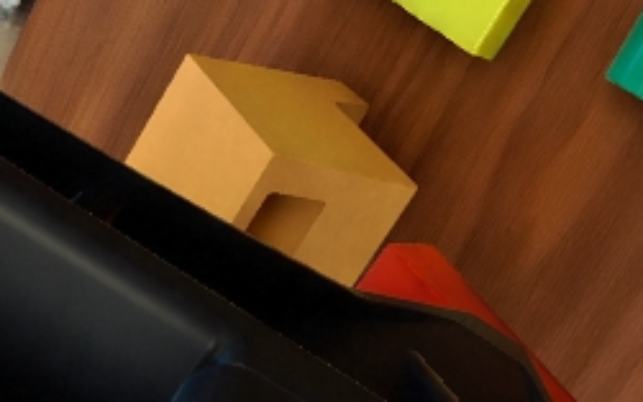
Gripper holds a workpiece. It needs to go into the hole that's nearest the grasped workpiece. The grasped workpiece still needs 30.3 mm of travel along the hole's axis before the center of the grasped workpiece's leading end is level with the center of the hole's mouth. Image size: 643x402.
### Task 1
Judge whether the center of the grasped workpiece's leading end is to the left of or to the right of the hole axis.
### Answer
right

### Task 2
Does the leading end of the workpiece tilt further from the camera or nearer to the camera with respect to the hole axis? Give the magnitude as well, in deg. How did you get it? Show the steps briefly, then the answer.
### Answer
If it were straight, the workpiece would be seen about 59° from end-on
It's seen about 65° from end-on
Its rear end leans 65 - 59 = 6° further from the camera, so its leading end points nearer to the camera
Answer: nearer, 6 degrees

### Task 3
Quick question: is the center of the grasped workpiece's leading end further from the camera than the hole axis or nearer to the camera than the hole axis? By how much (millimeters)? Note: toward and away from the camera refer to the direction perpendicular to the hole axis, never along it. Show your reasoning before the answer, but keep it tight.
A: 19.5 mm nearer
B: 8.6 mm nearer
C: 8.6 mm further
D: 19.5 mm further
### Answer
Leading end at (368, 298), hole at (262, 255)
Gap along the axis ≈ 30.3 mm
Pushed straight in, it lands at (289, 202)
Its miss has a component of 24.9 px nearer to the camera
Scale that way ≈ 2.89 px/mm
Offset = 24.9 / 2.89 = 8.6 mm
Answer: B
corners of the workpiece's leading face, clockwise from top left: (387, 239), (432, 241), (351, 350), (302, 356)
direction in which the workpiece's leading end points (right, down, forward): [-0.60, -0.58, 0.55]
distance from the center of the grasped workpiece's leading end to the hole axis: 14.2 mm
